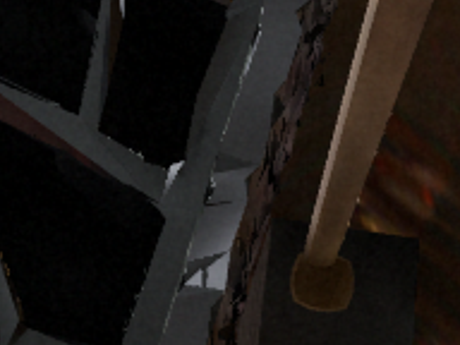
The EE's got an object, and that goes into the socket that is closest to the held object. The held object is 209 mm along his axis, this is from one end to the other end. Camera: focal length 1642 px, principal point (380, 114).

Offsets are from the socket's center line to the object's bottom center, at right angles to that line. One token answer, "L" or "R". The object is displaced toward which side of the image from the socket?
L
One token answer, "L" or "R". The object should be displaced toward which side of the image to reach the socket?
R
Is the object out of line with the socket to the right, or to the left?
left
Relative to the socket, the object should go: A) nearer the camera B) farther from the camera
A
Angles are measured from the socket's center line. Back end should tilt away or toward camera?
away
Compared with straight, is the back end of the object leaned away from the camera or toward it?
Toward the camera
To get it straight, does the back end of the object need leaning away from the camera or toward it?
Away from the camera
